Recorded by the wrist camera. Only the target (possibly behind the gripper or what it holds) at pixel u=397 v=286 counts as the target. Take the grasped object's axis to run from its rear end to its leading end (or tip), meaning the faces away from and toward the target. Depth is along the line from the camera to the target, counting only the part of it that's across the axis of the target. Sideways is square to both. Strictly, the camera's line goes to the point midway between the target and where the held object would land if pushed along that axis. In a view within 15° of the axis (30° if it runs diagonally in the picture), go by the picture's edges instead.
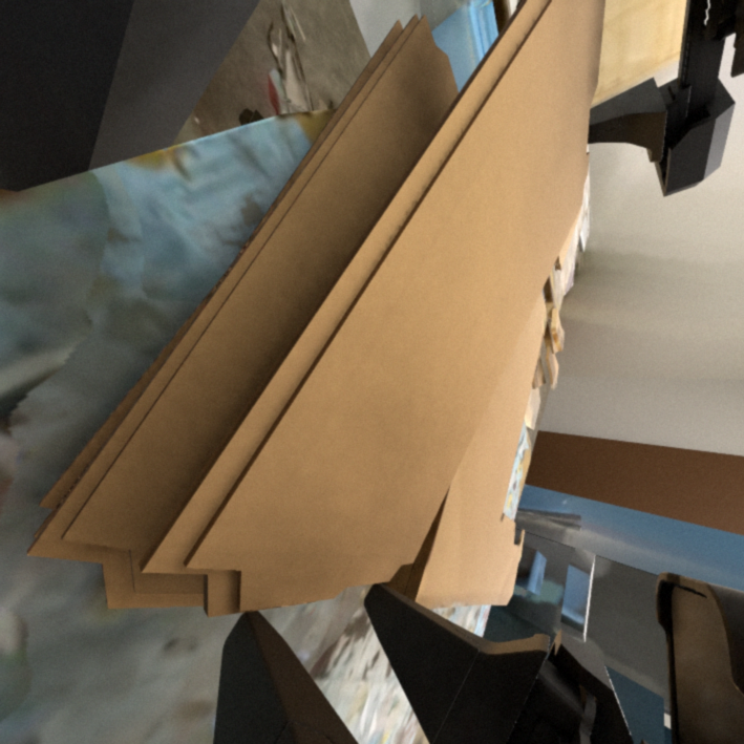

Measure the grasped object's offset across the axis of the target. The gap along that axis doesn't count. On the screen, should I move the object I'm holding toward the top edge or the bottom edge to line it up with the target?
top
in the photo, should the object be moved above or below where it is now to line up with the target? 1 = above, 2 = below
1
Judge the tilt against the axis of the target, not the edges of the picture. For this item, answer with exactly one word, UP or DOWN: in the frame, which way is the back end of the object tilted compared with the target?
DOWN
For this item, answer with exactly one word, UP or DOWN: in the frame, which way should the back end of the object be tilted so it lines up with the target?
UP
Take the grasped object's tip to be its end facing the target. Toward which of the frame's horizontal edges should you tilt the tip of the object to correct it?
Toward the bottom edge
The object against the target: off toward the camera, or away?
away
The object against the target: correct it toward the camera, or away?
toward the camera
